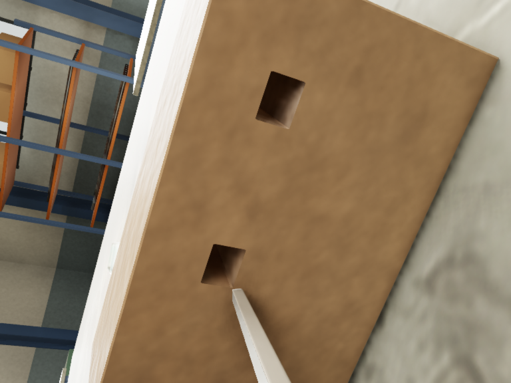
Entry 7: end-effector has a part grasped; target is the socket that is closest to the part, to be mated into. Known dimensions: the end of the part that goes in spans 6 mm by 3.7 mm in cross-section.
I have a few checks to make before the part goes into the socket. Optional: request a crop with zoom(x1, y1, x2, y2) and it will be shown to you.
zoom(160, 210, 330, 380)
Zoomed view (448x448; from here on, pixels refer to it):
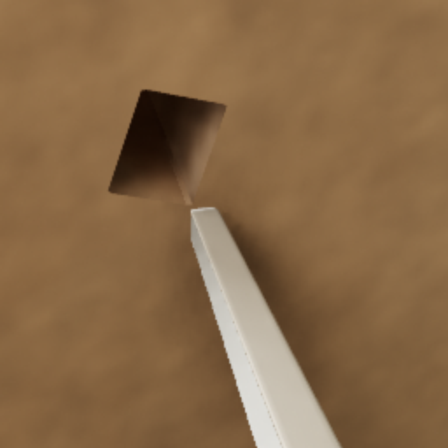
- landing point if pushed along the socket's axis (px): (200, 214)

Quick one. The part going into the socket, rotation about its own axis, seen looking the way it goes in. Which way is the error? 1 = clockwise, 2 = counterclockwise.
2

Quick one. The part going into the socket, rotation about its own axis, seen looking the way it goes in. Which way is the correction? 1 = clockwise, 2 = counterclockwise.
1
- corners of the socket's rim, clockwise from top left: (141, 88), (227, 104), (191, 205), (107, 192)
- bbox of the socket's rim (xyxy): [107, 88, 227, 205]
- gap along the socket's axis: 0.6 mm
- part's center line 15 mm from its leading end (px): (245, 323)
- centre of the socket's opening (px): (167, 148)
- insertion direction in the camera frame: [-0.26, -0.35, 0.90]
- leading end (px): (202, 218)

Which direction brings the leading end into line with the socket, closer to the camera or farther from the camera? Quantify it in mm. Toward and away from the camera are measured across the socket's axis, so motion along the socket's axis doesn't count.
7.7 mm closer

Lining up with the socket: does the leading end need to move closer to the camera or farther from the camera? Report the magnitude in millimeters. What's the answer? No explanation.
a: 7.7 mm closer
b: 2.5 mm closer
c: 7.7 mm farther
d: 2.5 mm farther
a

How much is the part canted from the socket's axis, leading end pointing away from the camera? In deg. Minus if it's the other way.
1
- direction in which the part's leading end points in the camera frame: [-0.26, -0.34, 0.90]
